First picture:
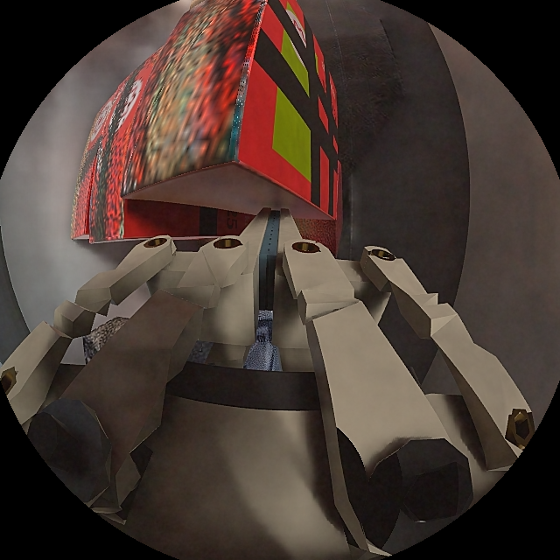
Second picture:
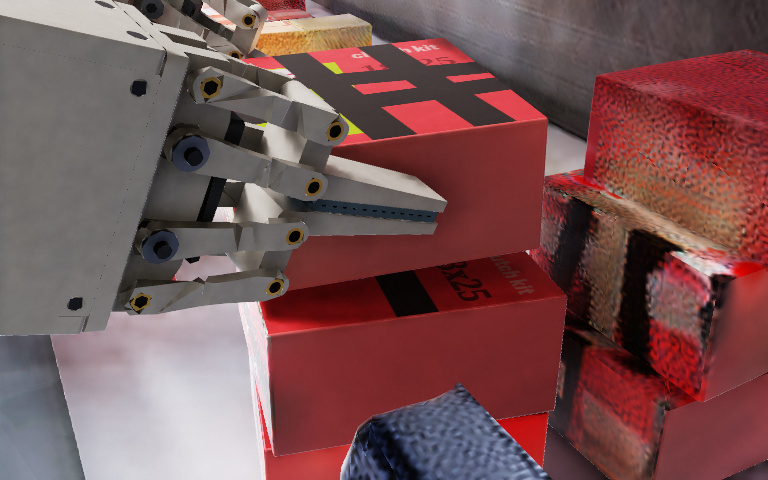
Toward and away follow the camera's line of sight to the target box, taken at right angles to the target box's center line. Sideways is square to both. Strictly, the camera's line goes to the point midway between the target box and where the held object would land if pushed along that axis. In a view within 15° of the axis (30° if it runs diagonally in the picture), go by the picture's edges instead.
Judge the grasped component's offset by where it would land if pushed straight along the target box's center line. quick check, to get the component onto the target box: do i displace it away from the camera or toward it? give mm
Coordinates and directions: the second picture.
toward the camera, 13.6 mm
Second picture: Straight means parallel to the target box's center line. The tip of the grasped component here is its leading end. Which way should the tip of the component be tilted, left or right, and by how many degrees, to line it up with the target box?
Left, 2.1 degrees
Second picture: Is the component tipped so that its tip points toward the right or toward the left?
Its tip points toward the right.
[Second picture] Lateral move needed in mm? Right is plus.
10.0 mm
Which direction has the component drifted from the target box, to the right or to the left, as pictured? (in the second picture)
It has drifted to the left.
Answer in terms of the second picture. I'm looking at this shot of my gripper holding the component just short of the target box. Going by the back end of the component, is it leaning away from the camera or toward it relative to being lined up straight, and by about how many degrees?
Toward the camera, 2.7°
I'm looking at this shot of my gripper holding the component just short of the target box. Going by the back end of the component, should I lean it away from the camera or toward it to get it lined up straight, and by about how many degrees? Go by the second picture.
Away from the camera, 2.7°
